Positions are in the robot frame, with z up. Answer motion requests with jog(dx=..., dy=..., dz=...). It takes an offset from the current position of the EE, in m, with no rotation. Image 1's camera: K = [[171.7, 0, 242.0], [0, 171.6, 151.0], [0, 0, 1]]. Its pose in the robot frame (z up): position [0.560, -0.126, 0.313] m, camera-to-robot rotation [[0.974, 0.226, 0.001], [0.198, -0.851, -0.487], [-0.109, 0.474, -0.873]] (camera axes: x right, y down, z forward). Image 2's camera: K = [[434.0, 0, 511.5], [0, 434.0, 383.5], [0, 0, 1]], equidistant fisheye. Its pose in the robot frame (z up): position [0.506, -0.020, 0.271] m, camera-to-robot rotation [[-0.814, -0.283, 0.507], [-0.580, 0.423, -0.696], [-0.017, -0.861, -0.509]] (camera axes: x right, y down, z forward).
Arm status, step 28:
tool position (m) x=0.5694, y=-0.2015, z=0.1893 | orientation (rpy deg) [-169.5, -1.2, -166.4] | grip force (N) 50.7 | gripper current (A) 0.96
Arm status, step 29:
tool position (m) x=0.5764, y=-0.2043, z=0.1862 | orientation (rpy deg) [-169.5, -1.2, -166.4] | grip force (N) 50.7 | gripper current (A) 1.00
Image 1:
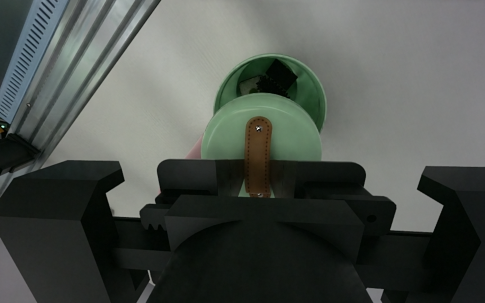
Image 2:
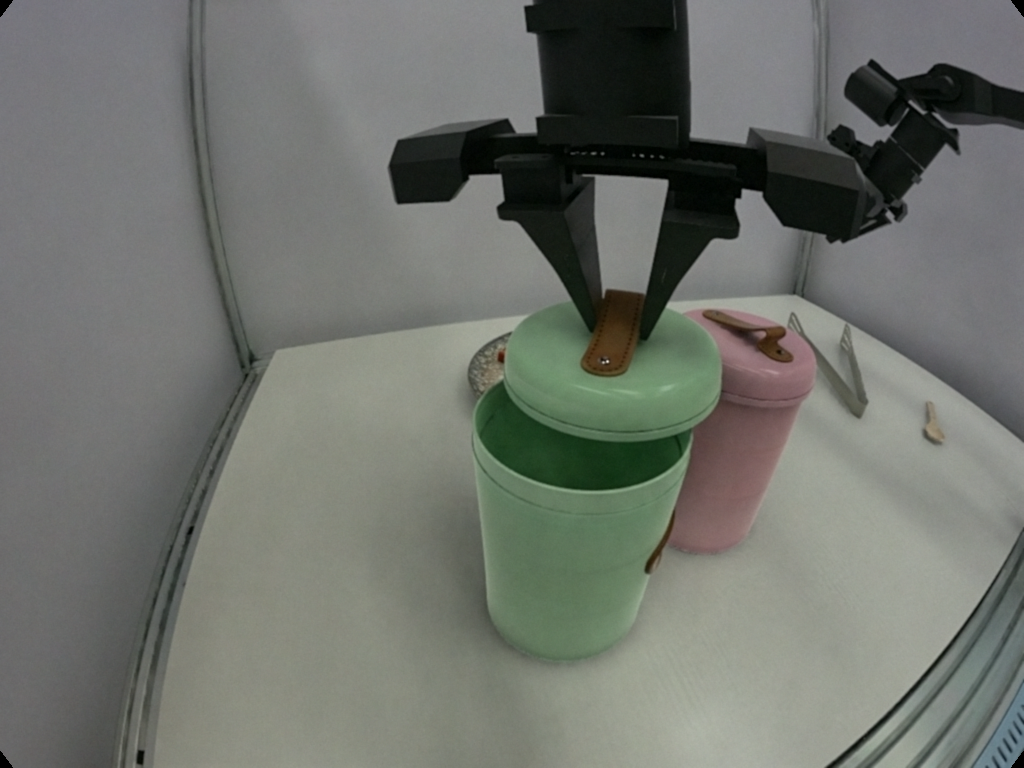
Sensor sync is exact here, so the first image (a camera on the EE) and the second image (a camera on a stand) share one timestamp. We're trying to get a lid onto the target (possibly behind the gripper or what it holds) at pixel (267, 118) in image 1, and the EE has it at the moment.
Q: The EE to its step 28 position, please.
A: jog(dx=-0.0070, dy=0.0028, dz=0.0031)
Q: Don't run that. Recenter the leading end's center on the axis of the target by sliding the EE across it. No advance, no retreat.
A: jog(dx=-0.0008, dy=0.0333, dz=0.0000)
